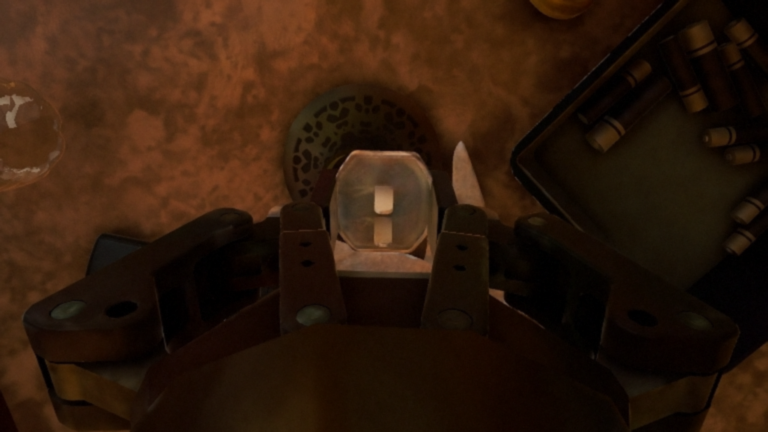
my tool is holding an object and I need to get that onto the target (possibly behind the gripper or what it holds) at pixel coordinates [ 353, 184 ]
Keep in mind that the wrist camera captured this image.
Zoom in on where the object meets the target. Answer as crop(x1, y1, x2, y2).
crop(300, 70, 520, 290)
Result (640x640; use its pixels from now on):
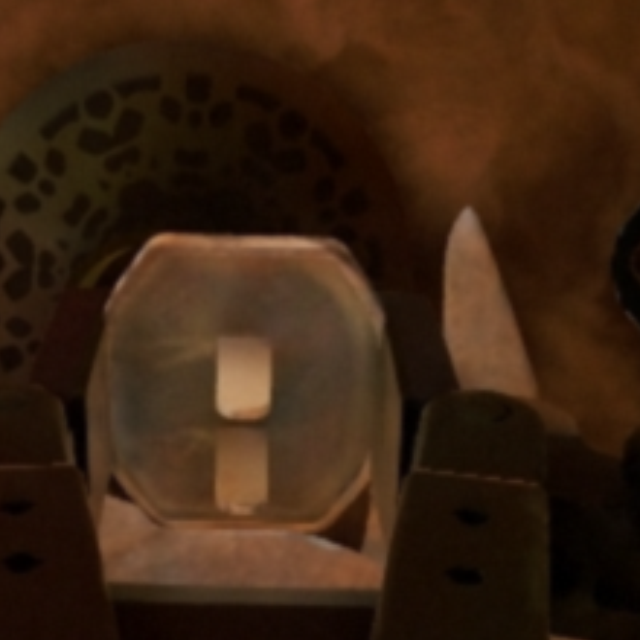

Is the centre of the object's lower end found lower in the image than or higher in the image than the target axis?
lower

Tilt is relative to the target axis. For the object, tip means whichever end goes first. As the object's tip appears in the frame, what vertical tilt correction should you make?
Tip tilted down

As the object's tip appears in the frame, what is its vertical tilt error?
Tip tilted up
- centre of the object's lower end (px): x=243, y=382
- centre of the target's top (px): x=155, y=332
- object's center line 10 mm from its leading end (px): x=242, y=423
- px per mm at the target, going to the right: 6.9
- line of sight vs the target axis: 8 degrees
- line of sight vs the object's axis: 28 degrees

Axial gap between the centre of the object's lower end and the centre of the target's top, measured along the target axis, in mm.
Hard to tell from nearly end-on: about 12 to 34 mm. A look from the side would help.
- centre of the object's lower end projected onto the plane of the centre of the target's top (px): x=244, y=348
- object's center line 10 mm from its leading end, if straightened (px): x=243, y=397
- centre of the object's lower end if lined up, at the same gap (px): x=139, y=364
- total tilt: 19 degrees
